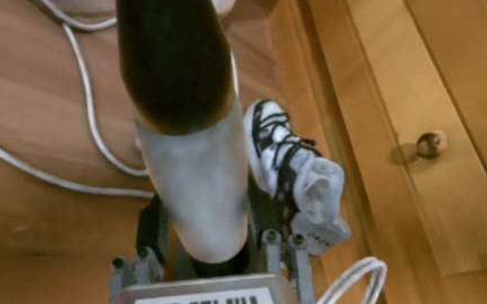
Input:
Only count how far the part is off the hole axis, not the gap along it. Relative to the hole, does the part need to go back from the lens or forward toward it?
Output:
Forward toward the lens, 5.7 mm.

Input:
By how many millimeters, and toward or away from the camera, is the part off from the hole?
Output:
5.7 mm away from the camera.
